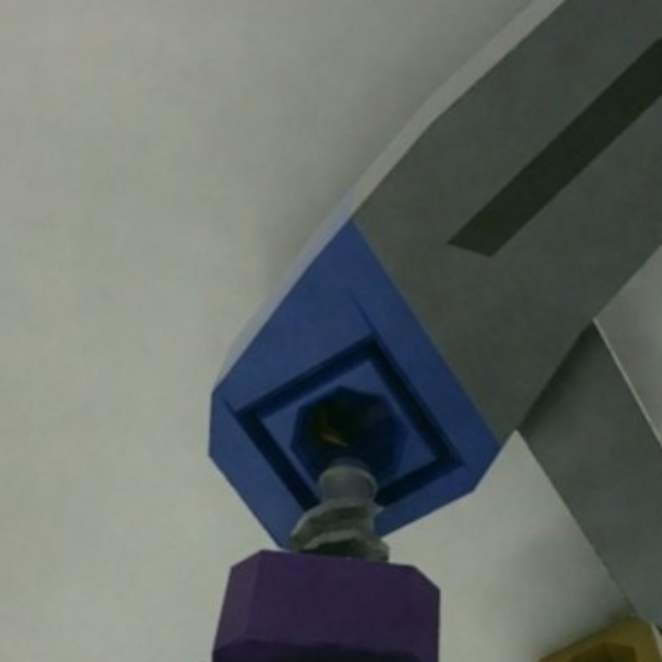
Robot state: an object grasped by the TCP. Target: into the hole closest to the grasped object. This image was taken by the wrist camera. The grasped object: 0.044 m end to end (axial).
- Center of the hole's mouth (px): (349, 439)
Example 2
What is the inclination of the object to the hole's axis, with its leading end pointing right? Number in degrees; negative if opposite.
0
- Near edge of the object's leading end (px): (351, 452)
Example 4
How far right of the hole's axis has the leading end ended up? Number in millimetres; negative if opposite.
0.4
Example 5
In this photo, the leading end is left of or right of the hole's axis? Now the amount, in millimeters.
Right, 0.4 mm
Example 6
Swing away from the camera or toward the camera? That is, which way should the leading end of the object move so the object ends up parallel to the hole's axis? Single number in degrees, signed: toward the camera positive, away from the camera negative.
-14
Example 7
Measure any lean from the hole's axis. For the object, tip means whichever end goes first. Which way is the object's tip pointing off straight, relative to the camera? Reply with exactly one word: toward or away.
toward
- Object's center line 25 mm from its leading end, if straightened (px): (334, 594)
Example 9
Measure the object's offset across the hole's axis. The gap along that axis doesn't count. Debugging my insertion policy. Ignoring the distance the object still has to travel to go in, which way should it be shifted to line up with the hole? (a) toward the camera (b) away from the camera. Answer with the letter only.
a
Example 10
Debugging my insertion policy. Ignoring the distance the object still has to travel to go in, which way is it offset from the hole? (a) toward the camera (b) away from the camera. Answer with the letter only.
b
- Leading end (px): (348, 471)
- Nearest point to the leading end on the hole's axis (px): (348, 445)
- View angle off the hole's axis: 28°
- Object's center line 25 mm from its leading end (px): (329, 639)
